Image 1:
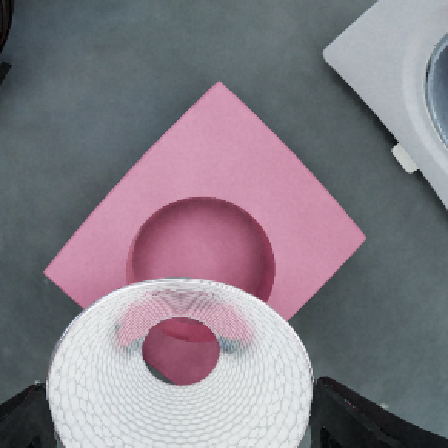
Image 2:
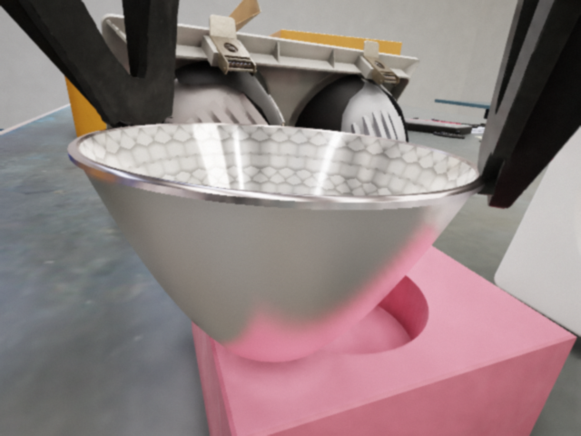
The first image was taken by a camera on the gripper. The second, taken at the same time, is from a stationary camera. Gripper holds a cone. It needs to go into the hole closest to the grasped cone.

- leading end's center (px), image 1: (180,352)
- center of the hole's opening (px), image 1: (201,272)
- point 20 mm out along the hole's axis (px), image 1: (205,287)
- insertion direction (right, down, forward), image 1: [-0.06, -0.23, 0.97]
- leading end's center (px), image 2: (271,316)
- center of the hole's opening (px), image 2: (336,288)
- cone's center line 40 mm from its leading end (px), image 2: (282,149)
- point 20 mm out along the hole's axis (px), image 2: (344,229)
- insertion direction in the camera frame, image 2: [-0.07, 0.92, 0.38]
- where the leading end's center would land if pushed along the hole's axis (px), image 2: (270,335)
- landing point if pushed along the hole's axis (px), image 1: (180,345)
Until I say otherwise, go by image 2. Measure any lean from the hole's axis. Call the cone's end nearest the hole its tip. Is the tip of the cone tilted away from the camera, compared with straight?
No
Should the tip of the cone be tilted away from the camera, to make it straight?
Yes
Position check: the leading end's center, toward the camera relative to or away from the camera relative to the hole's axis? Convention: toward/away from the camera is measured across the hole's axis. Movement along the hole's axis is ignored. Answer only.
toward
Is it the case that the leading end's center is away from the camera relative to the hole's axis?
no
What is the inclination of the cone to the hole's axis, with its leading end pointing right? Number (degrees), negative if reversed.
0
